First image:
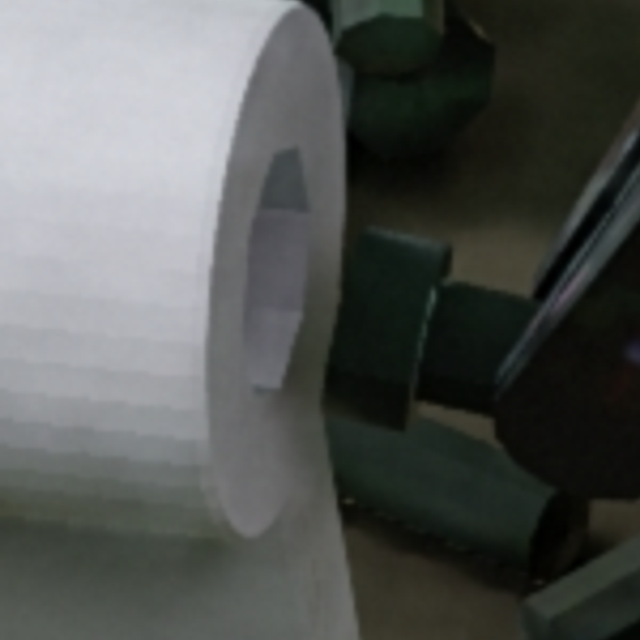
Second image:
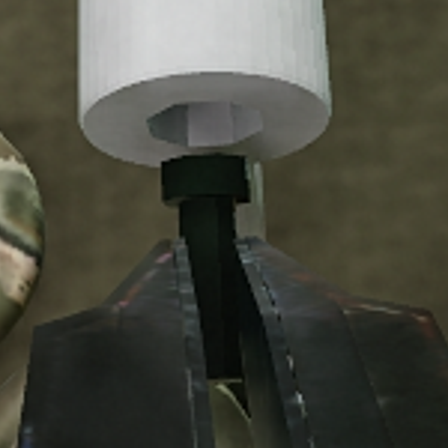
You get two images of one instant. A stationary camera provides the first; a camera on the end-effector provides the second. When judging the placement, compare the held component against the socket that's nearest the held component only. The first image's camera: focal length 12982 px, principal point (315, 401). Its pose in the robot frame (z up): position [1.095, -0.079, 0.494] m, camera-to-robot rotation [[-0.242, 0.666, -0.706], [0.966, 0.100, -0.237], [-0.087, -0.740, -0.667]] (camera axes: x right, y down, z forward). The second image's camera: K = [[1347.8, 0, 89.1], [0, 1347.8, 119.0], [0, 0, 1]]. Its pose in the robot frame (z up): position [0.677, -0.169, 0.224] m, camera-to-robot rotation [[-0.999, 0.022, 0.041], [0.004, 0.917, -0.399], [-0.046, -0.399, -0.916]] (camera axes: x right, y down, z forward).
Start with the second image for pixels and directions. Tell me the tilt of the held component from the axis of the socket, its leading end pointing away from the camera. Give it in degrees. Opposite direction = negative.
-10

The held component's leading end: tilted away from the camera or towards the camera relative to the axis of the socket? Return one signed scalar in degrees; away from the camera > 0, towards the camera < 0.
-10

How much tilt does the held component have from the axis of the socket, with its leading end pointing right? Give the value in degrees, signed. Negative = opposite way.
-1

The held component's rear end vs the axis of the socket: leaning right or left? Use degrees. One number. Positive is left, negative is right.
-1

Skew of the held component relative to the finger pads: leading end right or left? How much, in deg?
0°

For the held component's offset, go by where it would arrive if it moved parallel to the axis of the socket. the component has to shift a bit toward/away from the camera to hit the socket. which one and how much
toward, 2.6 mm

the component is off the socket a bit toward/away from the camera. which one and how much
away, 2.6 mm
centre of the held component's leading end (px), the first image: (345, 320)
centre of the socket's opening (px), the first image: (276, 271)
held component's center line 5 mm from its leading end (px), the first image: (450, 344)
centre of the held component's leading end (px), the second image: (204, 162)
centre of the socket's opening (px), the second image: (204, 124)
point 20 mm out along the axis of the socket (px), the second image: (212, 320)
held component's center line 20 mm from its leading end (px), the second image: (215, 364)
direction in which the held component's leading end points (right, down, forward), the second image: [-0.03, -0.97, 0.23]
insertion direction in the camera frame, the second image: [0.00, -0.92, 0.40]
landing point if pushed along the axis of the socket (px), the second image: (203, 134)
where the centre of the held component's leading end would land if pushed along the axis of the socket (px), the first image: (281, 313)

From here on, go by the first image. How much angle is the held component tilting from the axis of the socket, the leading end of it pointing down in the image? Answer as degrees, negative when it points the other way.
-7
